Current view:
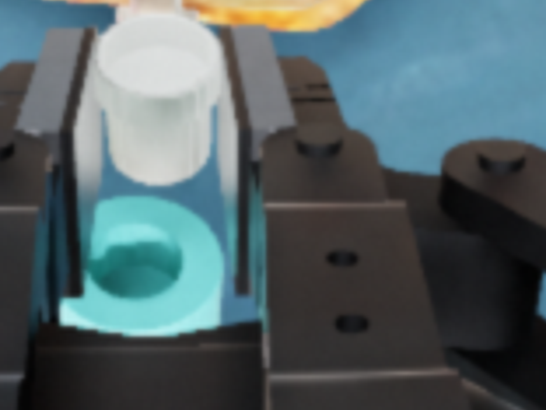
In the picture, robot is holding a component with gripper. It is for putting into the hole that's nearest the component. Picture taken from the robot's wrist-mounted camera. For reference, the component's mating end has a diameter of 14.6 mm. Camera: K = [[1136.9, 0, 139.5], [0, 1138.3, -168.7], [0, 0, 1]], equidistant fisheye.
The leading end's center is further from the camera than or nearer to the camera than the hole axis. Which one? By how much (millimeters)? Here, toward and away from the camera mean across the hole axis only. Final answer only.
Further, 3 mm
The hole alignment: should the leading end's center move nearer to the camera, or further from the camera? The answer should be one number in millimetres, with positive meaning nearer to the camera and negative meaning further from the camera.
3
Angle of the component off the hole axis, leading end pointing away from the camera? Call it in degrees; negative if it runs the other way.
0
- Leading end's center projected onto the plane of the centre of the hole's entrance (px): (160, 246)
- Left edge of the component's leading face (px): (109, 150)
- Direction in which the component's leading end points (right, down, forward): [0.03, 0.86, 0.52]
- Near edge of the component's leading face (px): (160, 187)
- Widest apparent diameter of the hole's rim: 98 px
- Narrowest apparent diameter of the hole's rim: 76 px
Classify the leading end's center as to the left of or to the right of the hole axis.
Right
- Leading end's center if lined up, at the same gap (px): (131, 163)
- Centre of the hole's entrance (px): (134, 260)
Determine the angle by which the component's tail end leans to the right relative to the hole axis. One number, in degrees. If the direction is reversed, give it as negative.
-1
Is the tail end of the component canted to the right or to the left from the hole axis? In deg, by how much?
Left, 1 deg
